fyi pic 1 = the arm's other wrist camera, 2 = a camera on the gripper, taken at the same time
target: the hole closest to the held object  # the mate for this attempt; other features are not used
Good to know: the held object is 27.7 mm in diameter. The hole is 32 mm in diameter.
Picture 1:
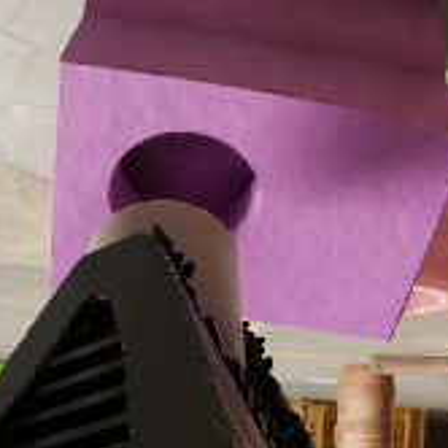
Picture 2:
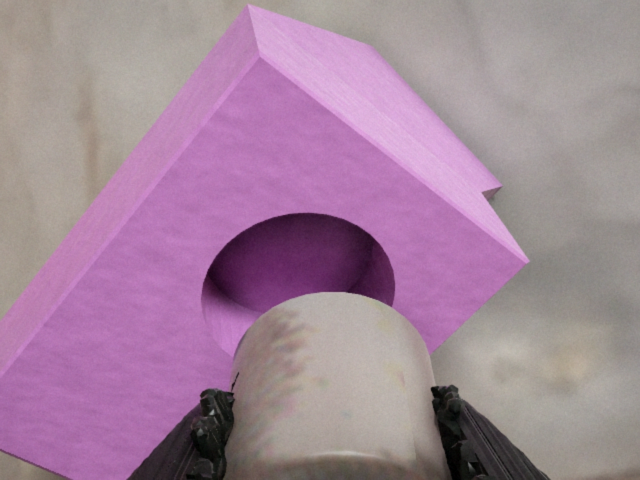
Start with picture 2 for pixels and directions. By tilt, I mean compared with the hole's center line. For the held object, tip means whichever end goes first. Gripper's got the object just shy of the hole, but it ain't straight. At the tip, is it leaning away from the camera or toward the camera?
Away
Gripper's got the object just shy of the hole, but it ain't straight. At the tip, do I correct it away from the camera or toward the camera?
Toward
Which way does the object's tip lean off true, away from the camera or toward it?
Away
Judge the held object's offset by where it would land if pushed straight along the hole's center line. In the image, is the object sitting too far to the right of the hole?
Yes
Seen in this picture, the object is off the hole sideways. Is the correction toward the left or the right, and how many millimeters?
Toward the left, 2.3 mm
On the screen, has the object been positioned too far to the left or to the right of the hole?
It has been positioned too far to the right.
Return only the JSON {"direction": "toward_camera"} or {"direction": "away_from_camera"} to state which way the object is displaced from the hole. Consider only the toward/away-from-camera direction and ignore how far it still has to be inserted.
{"direction": "toward_camera"}
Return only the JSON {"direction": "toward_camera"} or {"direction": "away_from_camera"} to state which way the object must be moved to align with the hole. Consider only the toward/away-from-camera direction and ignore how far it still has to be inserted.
{"direction": "away_from_camera"}
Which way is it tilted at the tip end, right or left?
right
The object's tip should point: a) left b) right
a
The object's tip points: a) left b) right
b
